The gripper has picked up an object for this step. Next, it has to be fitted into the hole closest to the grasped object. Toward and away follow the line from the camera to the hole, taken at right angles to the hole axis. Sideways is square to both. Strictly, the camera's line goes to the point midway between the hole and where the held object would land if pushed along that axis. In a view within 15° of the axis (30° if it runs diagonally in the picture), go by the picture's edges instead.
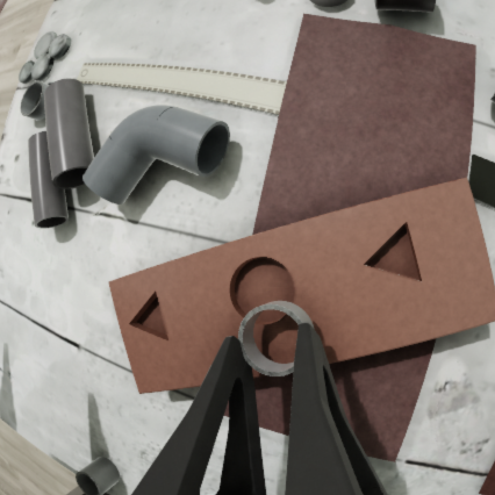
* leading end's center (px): (281, 334)
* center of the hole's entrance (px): (261, 291)
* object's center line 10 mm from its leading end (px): (272, 340)
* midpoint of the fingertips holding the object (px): (271, 335)
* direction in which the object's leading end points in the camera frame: [0.31, -0.06, 0.95]
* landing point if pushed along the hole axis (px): (287, 329)
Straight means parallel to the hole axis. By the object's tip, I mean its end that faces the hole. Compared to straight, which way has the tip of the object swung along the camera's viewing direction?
Toward the camera
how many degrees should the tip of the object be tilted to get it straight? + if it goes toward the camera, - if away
-4°
